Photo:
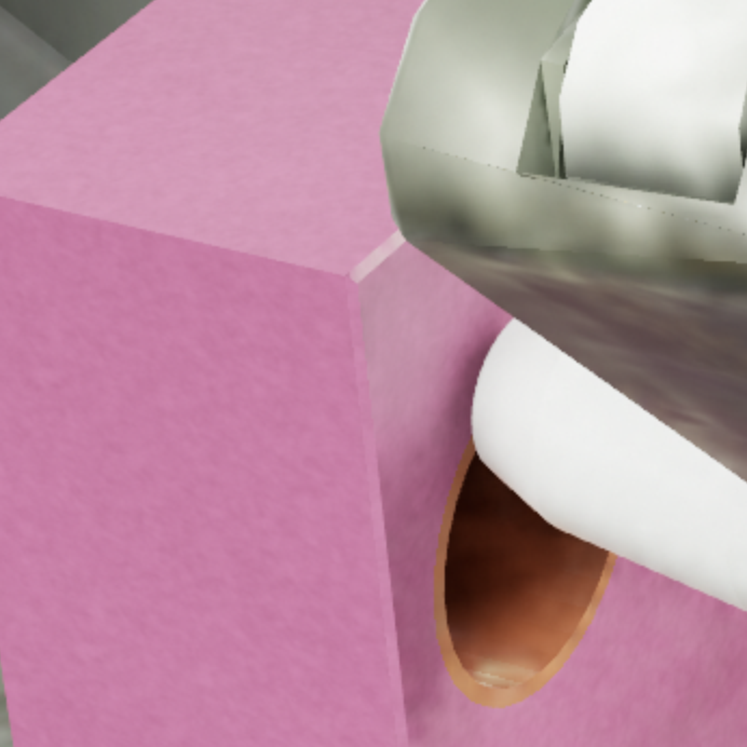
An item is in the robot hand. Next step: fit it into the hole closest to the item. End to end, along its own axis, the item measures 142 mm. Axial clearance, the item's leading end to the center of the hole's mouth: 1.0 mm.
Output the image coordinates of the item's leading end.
[511, 386]

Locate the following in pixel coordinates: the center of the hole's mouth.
[534, 526]

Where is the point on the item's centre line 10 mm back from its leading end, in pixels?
[652, 426]

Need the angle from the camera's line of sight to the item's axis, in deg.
63 degrees

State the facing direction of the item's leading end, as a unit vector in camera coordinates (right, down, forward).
[-0.85, -0.27, 0.44]

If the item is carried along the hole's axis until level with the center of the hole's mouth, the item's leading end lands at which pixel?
[497, 383]

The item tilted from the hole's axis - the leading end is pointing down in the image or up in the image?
Up

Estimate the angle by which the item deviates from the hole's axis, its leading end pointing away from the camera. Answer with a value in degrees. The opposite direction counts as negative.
-2

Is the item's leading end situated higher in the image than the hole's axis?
Yes

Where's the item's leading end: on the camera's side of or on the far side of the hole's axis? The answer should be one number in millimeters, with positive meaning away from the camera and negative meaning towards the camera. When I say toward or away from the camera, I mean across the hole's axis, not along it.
-9

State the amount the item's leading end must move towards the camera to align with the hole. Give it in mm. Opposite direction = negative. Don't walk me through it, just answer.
-9
